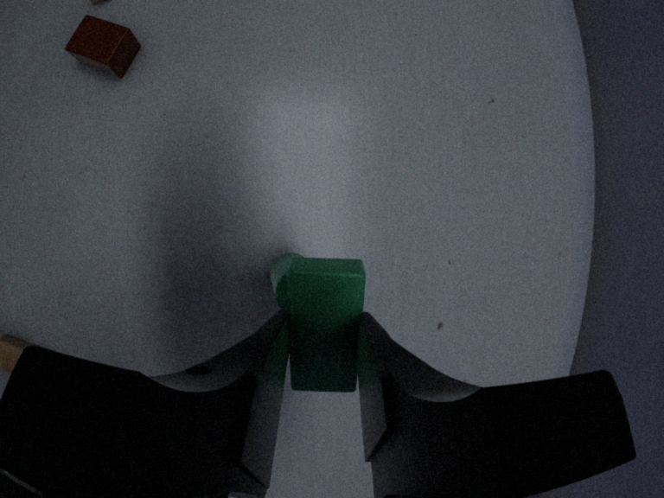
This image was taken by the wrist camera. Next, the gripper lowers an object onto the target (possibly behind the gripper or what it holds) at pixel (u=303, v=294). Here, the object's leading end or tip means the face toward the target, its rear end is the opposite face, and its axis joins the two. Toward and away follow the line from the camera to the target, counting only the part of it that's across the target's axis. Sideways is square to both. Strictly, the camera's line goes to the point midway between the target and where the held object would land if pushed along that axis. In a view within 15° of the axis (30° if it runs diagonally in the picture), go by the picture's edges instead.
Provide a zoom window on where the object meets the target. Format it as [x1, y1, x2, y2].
[240, 170, 460, 390]
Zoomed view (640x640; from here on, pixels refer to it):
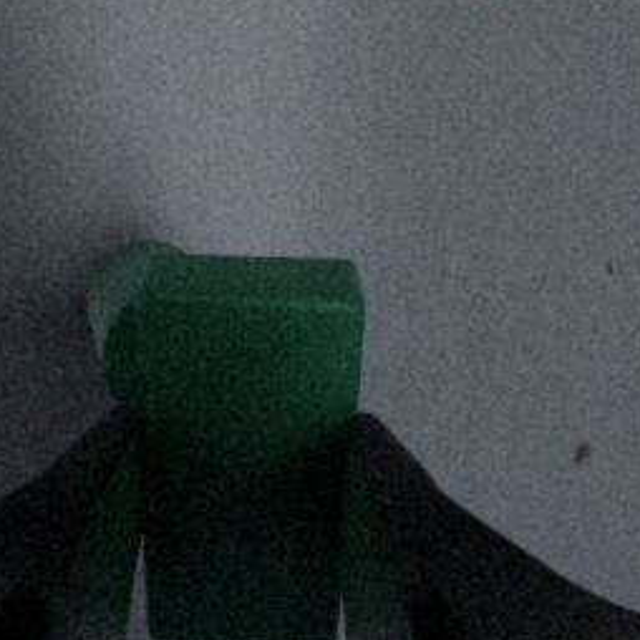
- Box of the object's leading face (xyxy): [148, 249, 357, 586]
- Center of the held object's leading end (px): (248, 435)
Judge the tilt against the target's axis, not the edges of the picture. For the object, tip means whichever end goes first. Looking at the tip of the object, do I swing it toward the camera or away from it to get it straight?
Away
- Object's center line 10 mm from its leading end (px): (246, 470)
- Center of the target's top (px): (182, 360)
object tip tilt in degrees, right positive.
17.6
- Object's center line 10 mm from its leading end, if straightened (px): (262, 457)
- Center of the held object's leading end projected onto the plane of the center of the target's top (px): (205, 369)
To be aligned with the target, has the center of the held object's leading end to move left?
Yes
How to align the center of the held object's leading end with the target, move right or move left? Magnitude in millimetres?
3 mm left
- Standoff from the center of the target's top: 39 mm
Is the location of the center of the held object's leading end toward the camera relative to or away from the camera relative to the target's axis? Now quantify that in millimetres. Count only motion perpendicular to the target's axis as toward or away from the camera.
4 mm away
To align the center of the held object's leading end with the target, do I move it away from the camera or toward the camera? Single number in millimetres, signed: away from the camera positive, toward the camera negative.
-4
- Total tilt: 18.1°
